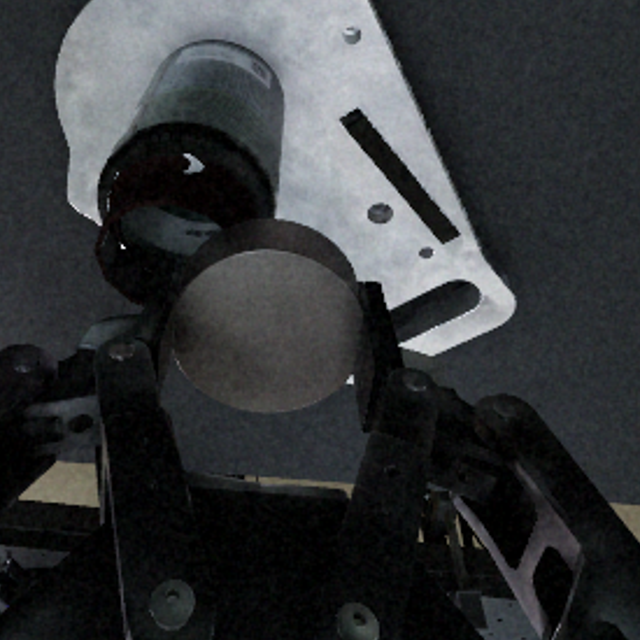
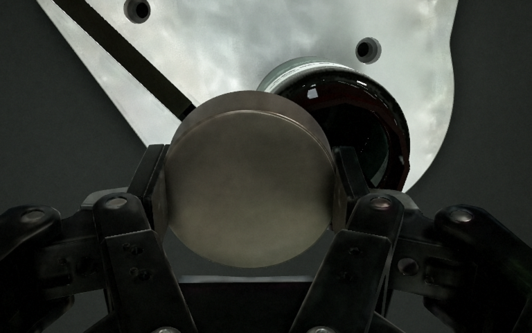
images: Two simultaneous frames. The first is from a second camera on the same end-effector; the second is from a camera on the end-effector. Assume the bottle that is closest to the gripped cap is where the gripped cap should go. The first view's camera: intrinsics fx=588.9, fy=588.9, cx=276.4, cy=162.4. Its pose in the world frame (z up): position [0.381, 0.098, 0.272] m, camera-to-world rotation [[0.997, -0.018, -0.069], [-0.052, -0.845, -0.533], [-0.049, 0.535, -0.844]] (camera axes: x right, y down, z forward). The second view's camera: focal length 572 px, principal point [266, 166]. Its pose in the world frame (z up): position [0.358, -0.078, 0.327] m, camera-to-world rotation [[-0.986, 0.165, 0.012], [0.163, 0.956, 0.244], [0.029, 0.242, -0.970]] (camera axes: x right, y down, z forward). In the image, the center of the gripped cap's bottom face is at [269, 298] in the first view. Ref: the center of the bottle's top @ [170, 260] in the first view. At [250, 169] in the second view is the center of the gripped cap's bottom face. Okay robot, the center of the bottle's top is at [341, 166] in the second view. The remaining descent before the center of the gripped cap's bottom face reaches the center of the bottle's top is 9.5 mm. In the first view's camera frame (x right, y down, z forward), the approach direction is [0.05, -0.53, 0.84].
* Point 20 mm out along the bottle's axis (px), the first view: [156, 308]
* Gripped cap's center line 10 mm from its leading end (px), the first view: [268, 318]
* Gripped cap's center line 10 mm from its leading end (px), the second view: [249, 183]
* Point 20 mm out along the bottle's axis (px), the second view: [351, 182]
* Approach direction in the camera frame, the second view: [-0.03, -0.24, 0.97]
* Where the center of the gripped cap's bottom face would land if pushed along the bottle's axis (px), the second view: [250, 162]
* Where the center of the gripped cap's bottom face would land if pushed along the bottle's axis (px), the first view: [270, 276]
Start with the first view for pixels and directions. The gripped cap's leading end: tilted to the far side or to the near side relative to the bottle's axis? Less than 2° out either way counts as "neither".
Far side
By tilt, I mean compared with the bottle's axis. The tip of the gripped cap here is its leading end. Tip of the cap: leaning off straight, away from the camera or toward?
Away
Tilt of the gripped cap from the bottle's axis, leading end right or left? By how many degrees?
1° left
